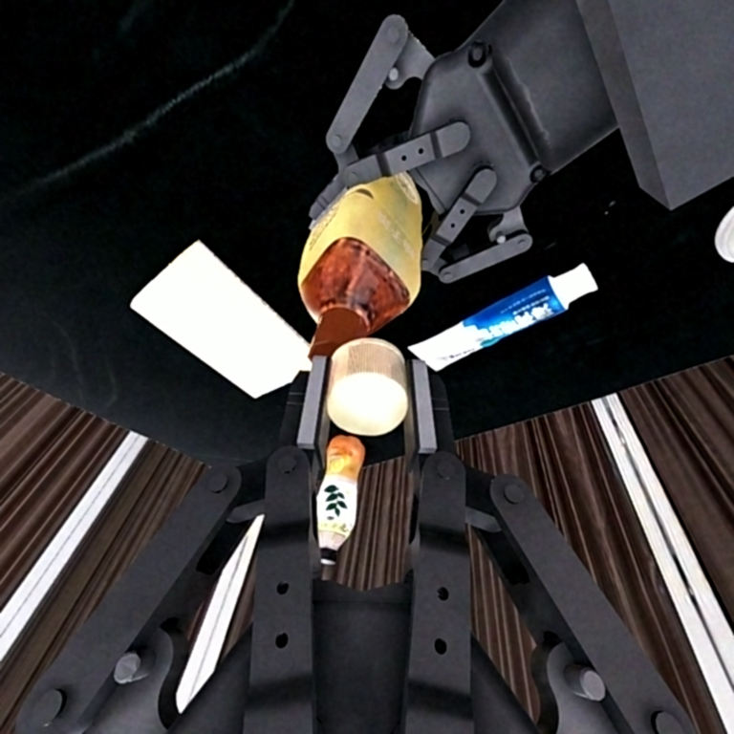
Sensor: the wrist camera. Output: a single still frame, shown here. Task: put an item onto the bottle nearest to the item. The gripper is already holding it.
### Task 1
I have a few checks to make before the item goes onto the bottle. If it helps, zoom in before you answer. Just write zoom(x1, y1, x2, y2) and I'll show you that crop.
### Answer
zoom(220, 260, 460, 500)
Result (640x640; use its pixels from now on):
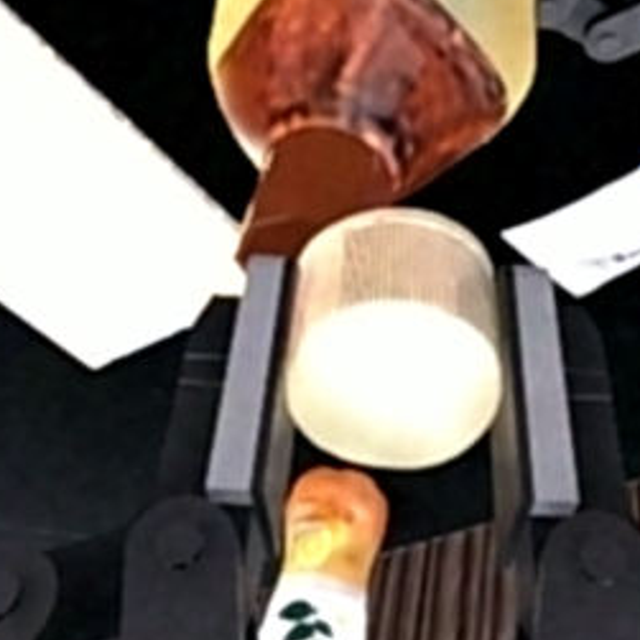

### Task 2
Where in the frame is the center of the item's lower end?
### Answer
(394, 288)

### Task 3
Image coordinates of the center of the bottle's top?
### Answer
(304, 265)

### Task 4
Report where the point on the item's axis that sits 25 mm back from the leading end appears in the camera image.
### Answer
(392, 391)

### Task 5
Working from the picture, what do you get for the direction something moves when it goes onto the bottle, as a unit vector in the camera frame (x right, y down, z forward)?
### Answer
[0.13, -0.73, 0.67]

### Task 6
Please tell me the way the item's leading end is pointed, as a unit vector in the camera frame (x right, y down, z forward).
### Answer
[0.02, -0.55, 0.84]

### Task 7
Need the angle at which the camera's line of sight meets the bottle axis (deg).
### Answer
48°

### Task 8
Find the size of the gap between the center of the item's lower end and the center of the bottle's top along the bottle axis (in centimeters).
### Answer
0.47 cm

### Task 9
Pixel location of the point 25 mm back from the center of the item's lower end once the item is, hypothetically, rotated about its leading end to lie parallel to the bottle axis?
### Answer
(372, 420)

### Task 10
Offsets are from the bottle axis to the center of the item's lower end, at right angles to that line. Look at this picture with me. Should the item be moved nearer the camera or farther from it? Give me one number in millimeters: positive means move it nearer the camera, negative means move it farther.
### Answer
-4.6 mm

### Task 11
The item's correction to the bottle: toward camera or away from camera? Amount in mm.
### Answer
Away from camera, 4.6 mm.

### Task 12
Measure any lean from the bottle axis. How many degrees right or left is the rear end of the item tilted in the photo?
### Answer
3° right.

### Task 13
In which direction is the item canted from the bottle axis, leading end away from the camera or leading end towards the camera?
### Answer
away

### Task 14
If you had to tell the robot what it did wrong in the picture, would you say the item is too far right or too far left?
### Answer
I'd say it's too far right.

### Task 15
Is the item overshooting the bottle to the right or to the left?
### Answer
right
